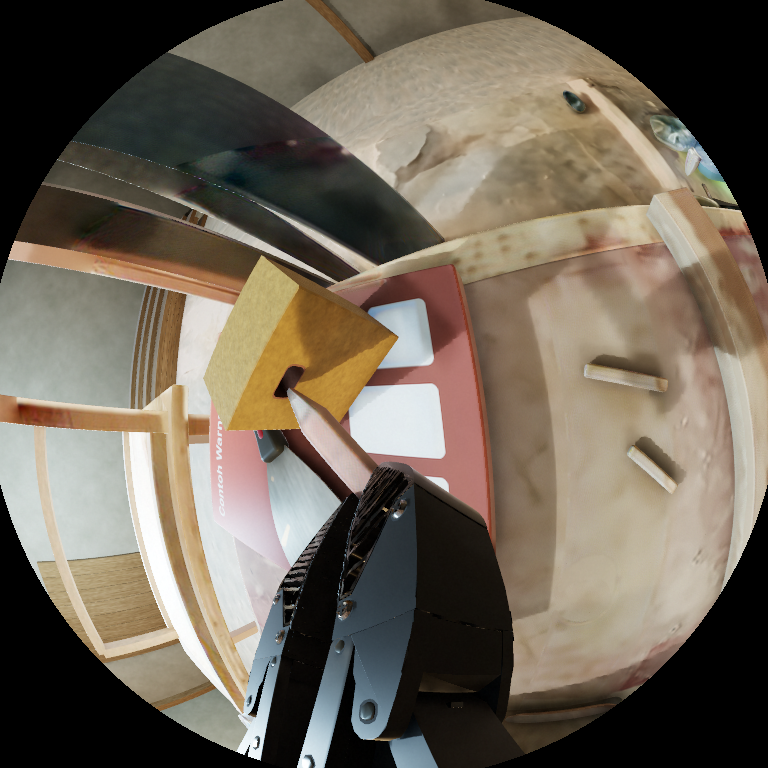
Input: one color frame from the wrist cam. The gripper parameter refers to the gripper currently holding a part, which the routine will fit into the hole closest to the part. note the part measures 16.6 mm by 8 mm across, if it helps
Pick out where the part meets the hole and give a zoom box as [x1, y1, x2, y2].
[260, 340, 400, 480]
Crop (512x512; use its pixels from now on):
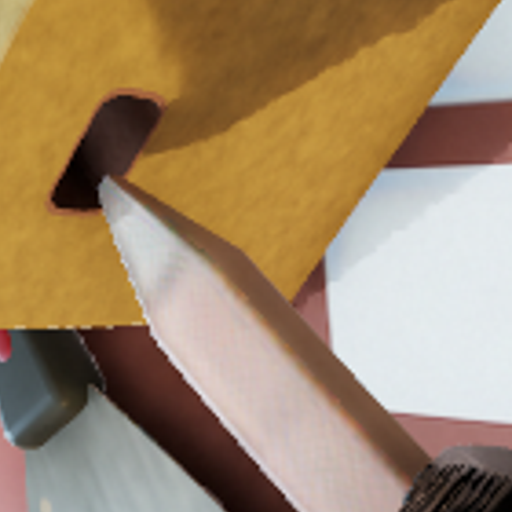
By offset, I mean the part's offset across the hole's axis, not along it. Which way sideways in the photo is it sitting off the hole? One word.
left
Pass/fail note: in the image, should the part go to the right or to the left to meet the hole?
To the right
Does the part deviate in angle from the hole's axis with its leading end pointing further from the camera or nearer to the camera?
Nearer
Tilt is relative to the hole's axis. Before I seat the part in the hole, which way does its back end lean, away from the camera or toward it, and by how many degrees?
Away from the camera, by 9.5 degrees.
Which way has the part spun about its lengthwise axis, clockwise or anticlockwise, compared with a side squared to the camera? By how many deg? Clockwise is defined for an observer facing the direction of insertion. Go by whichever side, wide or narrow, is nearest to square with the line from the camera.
Anticlockwise, 34.8 degrees
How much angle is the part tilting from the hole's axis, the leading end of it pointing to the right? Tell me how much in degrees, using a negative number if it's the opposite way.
-1.2
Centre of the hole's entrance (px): (105, 155)
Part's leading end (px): (104, 180)
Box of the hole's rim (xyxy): [52, 94, 159, 211]
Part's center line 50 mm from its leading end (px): (342, 461)
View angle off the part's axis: 60.6 degrees
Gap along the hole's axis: 2.7 mm
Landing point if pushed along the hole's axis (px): (95, 167)
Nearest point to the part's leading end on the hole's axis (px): (114, 167)
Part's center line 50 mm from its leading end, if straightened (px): (324, 454)
